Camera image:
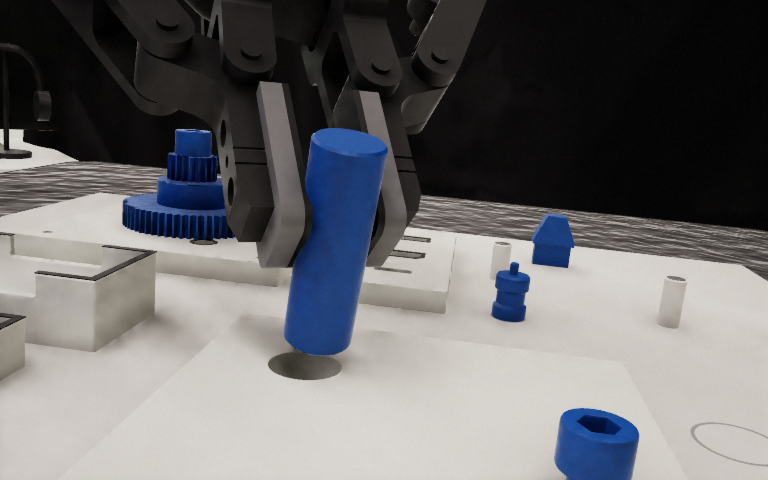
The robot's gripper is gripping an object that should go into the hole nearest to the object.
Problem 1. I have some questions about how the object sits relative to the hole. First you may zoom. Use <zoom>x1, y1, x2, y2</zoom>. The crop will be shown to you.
<zoom>80, 70, 480, 470</zoom>
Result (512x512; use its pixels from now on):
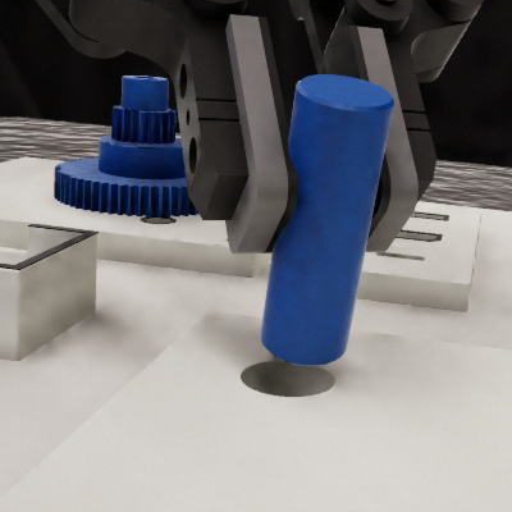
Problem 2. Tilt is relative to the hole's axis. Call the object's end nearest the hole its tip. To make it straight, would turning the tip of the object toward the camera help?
Yes
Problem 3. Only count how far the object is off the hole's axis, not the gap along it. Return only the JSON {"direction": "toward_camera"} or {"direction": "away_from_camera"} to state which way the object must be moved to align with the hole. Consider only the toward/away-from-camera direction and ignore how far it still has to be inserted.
{"direction": "toward_camera"}
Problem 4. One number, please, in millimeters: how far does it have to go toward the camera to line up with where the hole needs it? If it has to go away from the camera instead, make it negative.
+2.3 mm
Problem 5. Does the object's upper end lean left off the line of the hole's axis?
No
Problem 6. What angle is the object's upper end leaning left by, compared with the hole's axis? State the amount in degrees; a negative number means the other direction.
-4
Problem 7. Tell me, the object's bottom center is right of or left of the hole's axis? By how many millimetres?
2.3 mm right
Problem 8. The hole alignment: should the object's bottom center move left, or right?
Left
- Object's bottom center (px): x=303, y=342
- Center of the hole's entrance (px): x=288, y=376
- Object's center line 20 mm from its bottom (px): x=319, y=246
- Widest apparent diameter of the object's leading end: 87 px
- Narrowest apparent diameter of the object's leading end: 49 px
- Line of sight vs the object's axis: 56 degrees
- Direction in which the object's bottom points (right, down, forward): [-0.18, 0.89, 0.42]
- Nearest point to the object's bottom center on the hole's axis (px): x=290, y=345
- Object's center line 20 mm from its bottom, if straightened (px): x=311, y=235
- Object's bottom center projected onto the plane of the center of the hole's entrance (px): x=301, y=372
